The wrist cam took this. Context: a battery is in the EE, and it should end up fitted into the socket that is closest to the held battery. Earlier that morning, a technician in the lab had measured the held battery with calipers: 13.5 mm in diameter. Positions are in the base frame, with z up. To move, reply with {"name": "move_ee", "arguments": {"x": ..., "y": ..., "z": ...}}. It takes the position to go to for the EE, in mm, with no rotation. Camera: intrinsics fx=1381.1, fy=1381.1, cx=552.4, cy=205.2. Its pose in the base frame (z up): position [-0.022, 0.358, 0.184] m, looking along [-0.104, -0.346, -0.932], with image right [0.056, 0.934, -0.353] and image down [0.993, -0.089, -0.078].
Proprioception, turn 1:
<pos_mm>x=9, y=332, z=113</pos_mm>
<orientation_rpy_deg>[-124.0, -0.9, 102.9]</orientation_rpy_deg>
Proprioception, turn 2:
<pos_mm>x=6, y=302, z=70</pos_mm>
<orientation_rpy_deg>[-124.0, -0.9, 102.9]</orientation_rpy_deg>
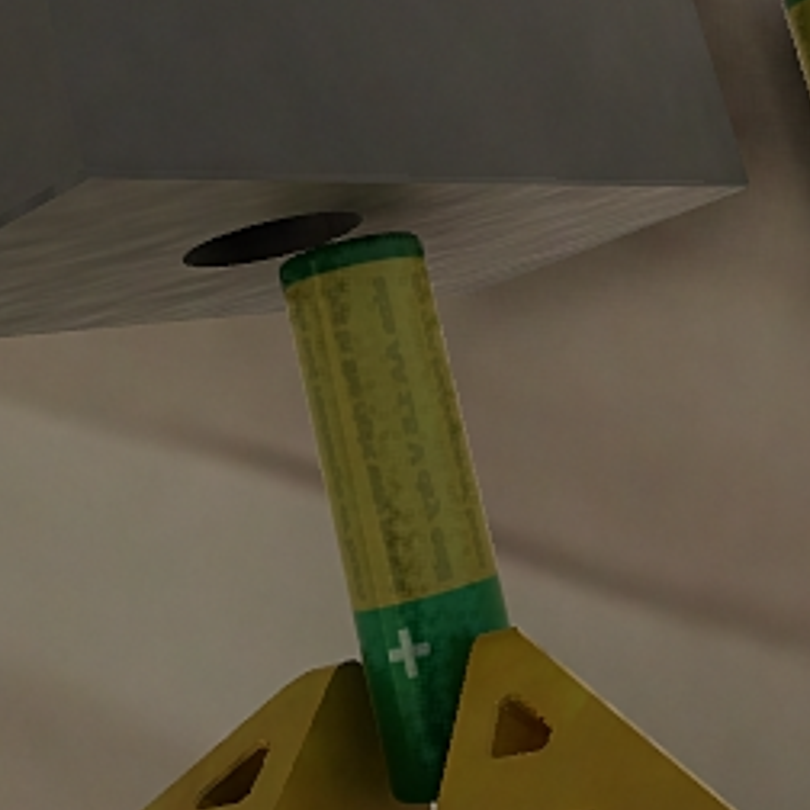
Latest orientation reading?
[-124.0, -0.9, 102.9]

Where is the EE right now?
x=6, y=302, z=70

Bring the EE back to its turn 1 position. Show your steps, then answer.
Now at x=6, y=302, z=70
Move by x=3, y=30, z=43
x: 6 + 3 = 9
y: 302 + 30 = 332
z: 70 + 43 = 113
Answer: {"name": "move_ee", "arguments": {"x": 9, "y": 332, "z": 113}}
